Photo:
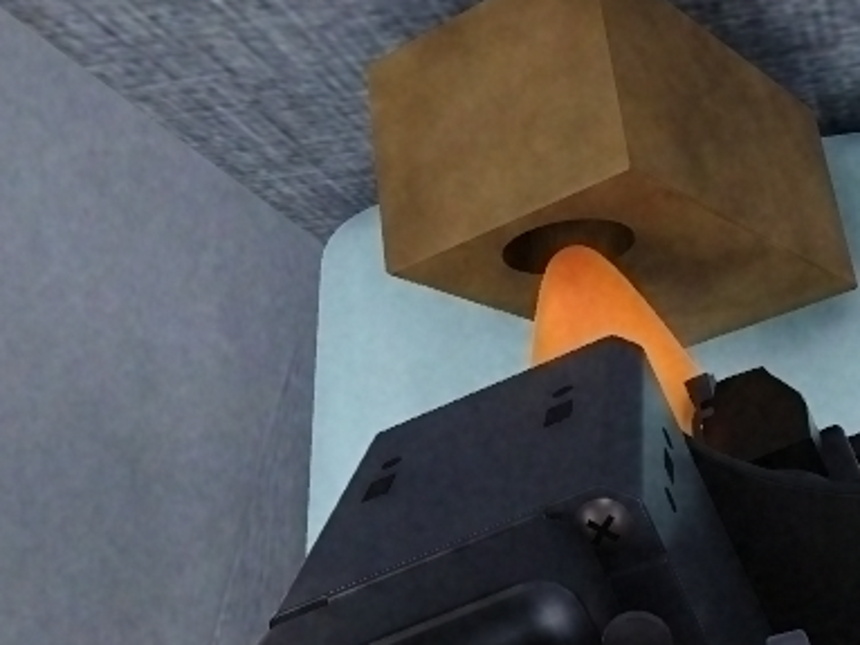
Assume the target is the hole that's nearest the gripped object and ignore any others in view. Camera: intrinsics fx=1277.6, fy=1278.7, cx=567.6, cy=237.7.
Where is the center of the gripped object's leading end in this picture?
(568, 248)
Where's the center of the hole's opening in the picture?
(568, 247)
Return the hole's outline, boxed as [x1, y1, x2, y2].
[501, 218, 634, 274]
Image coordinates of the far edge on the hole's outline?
(572, 272)
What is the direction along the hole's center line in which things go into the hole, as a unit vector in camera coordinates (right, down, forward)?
[-0.14, -0.91, 0.39]
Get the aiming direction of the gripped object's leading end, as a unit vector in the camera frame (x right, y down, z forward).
[-0.26, -0.88, 0.40]
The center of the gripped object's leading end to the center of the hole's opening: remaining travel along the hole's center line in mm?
3.6 mm
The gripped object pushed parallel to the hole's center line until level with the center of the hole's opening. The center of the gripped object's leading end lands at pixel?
(565, 227)
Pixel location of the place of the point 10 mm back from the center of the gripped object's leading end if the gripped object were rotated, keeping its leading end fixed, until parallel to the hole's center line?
(578, 309)
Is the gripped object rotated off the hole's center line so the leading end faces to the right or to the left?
Left
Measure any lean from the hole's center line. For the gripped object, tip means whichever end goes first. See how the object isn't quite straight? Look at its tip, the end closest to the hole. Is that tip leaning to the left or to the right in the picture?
Left
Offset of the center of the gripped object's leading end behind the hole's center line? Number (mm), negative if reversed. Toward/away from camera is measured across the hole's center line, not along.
-8.4
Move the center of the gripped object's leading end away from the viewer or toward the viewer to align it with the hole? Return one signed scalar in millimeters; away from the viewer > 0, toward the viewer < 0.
8.4
